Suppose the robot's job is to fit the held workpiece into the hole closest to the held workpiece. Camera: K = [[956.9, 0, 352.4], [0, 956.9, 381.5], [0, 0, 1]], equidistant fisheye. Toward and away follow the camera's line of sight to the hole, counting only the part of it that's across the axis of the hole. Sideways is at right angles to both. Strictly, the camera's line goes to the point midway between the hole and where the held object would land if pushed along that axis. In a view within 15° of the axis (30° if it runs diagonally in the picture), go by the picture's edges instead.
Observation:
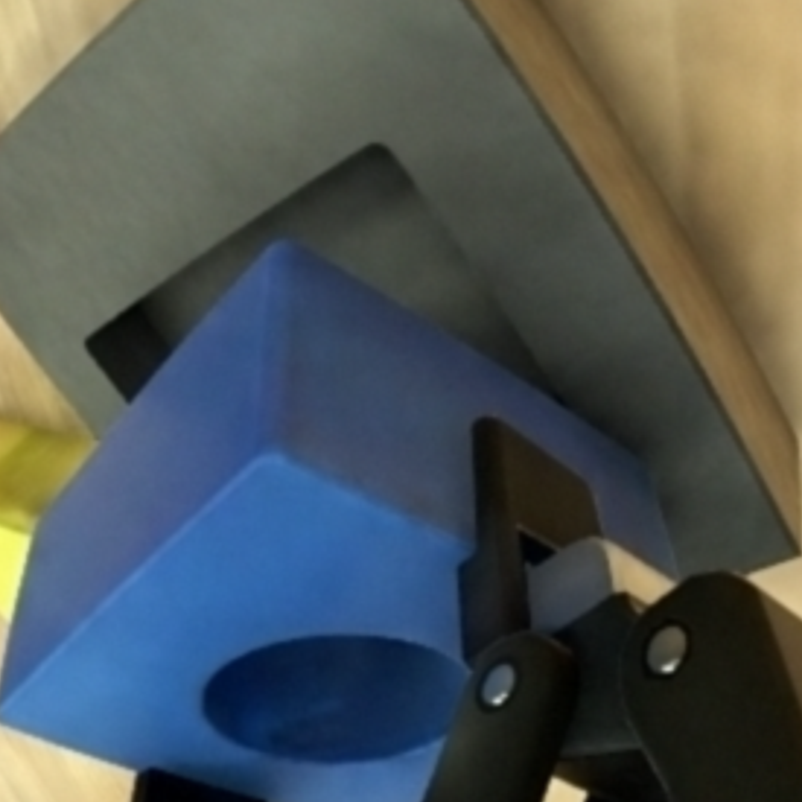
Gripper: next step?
Tilt the held workpiece's back end 24° left, pivoting on its leading end. Roll it 12° clockwise, as seen from its back end. Shift the held workpiece 6.0 mm left and 2.9 mm away from the camera. Then slide it straight in.
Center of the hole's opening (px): (340, 428)
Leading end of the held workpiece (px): (335, 502)
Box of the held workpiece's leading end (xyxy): [28, 225, 658, 668]
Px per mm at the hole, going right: 5.5
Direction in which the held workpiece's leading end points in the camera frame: [-0.03, -0.67, 0.74]
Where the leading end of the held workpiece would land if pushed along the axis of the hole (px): (375, 435)
